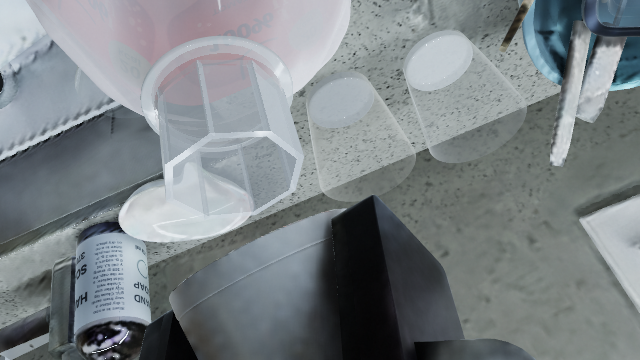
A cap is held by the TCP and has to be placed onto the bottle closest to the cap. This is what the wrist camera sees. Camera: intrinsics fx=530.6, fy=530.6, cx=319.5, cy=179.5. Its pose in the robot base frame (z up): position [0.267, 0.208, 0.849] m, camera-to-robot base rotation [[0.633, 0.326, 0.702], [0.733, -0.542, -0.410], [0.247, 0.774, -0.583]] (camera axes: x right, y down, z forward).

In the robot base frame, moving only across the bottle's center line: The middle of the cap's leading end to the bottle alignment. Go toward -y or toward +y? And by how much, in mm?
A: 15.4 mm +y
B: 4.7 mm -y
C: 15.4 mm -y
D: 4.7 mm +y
B

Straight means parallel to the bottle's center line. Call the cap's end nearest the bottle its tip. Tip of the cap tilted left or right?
Left

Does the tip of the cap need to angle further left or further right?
Further right

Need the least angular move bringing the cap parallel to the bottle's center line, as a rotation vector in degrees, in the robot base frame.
[-3, -24, 0]

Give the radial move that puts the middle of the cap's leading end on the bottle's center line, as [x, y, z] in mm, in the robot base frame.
[2.0, -4.7, 0.0]

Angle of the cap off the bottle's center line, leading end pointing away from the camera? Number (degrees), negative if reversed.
-20

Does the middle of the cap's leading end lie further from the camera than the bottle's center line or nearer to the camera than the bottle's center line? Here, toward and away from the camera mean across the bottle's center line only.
nearer

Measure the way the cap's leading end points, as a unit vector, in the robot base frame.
[-0.40, 0.05, -0.92]

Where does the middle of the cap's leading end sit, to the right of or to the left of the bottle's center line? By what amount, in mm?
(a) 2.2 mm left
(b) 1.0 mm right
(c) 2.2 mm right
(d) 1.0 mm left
c

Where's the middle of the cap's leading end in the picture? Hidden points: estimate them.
[263, 254]

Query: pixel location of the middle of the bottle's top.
[235, 178]

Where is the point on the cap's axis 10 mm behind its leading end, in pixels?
[289, 310]

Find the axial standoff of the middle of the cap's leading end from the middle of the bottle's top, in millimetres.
20.3

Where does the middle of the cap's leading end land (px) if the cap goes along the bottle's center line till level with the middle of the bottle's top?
[243, 161]
